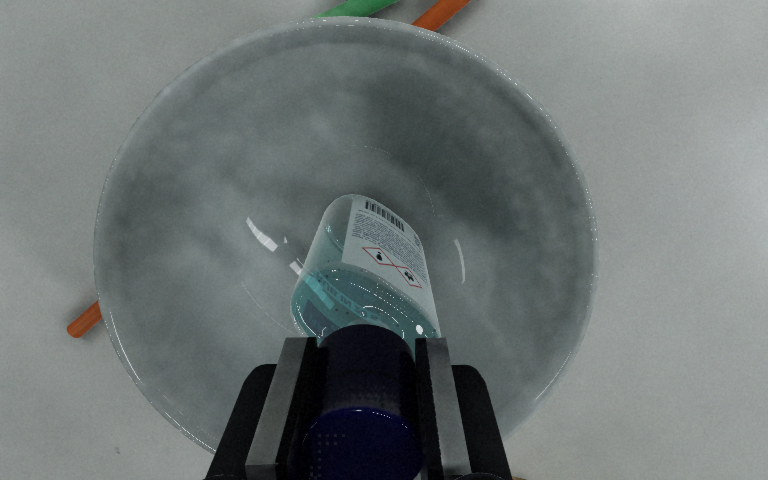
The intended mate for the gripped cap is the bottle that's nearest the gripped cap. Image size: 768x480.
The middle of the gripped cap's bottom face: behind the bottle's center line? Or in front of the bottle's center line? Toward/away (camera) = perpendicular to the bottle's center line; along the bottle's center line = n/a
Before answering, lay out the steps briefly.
Leading end at [364, 365], bottle at [367, 341]
Gap along the axis ≈ 22.5 mm
Pushed straight on, it lands at [366, 318]
Its miss has a component of 23.1 px toward the viewer
Scale that way ≈ 3.13 px/mm
Offset = 23.1 / 3.13 = 7.4 mm
Answer: In front

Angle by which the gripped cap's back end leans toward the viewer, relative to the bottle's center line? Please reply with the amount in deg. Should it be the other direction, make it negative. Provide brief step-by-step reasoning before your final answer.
Leading end at [364, 365]
20 mm back along its center line: [361, 432]
If it were straight, that would be at [360, 423]
The difference has a component of 8.7 px away from the viewer
At about 4.1 px/mm, that's 8.7 / 4.1 = 2.1 mm
Its back end leans asin(2.1 / 20) = 6° that way, so its leading end points toward the viewer
Answer: -6

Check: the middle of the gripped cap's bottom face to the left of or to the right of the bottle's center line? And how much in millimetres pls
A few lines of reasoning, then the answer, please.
Leading end at [364, 365], bottle at [367, 341]
Gap along the axis ≈ 22.5 mm
Pushed straight on, it lands at [366, 318]
Its miss has a component of 2.2 px to the left
Scale that way ≈ 3.56 px/mm
Offset = 2.2 / 3.56 = 0.6 mm
Answer: Left, 0.6 mm
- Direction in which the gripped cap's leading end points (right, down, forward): [-0.01, -0.44, 0.90]
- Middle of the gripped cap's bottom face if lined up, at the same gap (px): [365, 391]
